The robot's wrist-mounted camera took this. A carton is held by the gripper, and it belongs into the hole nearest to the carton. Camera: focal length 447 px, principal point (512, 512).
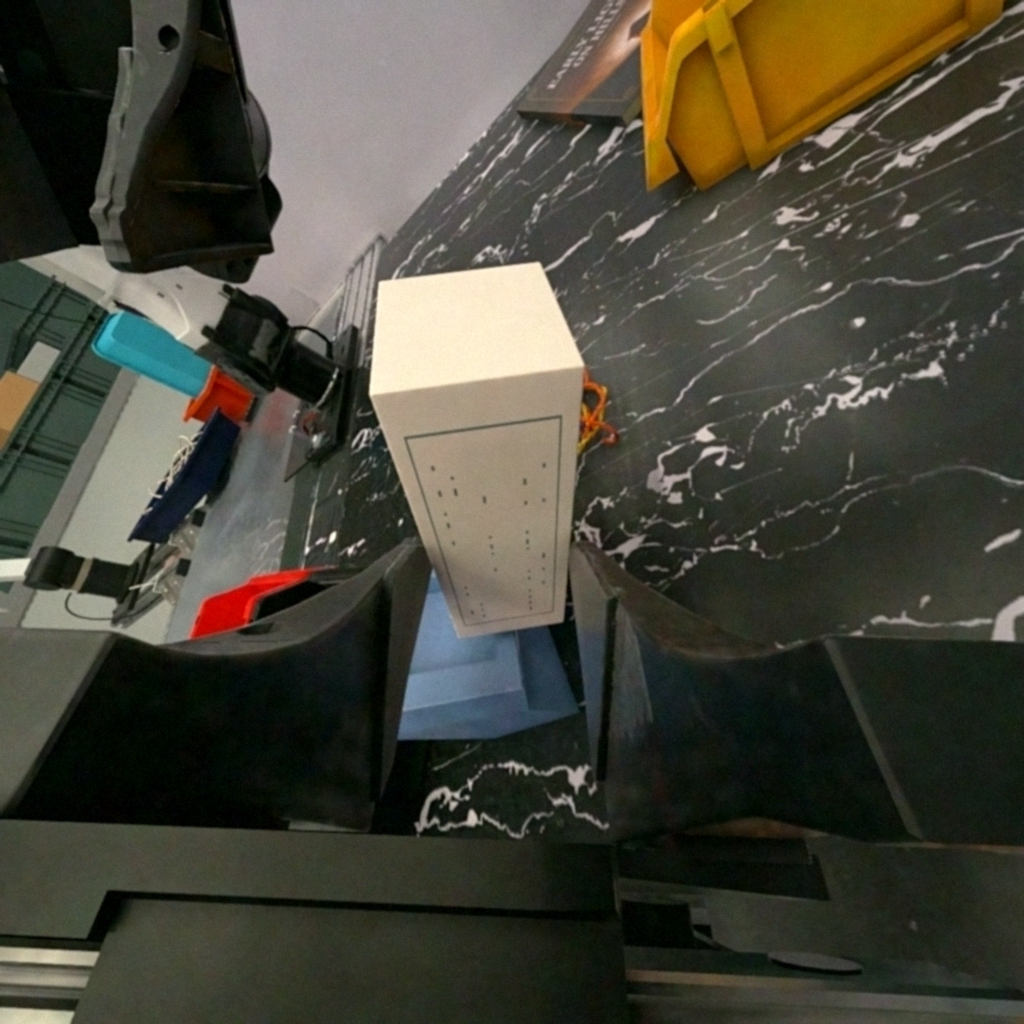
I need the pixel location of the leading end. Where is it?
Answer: (503, 578)

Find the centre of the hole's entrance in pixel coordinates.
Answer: (441, 617)

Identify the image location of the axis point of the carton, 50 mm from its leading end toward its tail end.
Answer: (493, 508)

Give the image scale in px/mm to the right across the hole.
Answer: 2.2

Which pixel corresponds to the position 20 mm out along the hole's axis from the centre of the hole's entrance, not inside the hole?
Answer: (430, 589)

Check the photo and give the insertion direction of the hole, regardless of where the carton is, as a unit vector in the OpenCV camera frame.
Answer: [0.13, 0.75, 0.64]

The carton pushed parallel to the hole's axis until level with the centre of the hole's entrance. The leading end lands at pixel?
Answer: (507, 598)

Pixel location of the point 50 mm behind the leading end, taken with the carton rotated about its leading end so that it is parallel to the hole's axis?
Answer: (484, 491)

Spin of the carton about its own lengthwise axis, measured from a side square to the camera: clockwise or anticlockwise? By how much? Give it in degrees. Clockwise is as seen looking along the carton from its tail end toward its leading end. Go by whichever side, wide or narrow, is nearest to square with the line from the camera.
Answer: Anticlockwise, 1°

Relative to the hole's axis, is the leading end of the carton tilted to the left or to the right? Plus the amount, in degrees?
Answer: Left, 1°

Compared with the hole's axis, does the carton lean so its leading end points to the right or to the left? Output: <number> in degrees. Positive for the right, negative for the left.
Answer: -1

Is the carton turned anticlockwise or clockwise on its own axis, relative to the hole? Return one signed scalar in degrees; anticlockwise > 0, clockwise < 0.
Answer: 0

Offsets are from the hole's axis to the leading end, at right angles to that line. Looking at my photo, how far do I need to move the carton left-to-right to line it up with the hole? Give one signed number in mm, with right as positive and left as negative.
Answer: -31.8 mm

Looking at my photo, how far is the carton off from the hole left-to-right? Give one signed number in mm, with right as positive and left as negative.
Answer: +31.8 mm

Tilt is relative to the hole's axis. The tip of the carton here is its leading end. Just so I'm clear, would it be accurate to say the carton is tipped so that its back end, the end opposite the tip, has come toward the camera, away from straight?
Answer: Yes

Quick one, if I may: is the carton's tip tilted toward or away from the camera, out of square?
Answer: Away
